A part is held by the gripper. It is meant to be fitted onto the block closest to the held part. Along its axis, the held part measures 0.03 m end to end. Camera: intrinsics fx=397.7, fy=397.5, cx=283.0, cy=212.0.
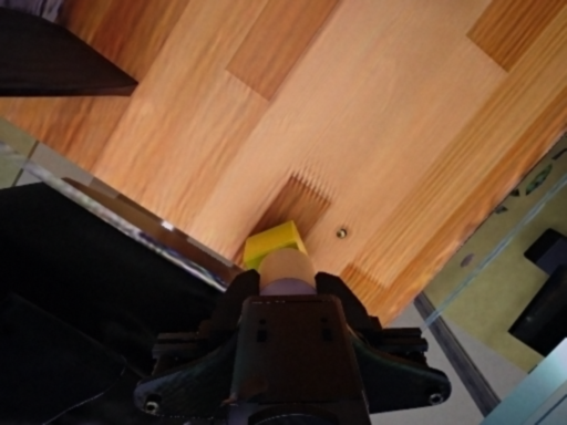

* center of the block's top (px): (278, 272)
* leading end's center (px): (286, 273)
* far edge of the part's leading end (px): (287, 297)
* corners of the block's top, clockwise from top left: (242, 259), (294, 239), (314, 283), (263, 303)
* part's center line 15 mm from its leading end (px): (287, 289)
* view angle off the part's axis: 29°
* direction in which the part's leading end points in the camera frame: [-0.01, -0.35, 0.94]
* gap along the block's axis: 6.0 mm
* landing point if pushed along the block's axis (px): (286, 268)
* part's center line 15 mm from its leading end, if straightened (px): (287, 288)
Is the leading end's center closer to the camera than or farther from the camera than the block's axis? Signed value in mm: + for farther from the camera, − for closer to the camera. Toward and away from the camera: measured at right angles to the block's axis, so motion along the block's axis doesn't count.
-2.1
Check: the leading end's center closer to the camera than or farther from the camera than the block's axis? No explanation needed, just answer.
closer
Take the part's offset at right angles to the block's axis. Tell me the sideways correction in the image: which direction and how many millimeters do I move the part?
Left, 4.0 mm
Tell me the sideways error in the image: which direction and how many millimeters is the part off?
Right, 4.0 mm
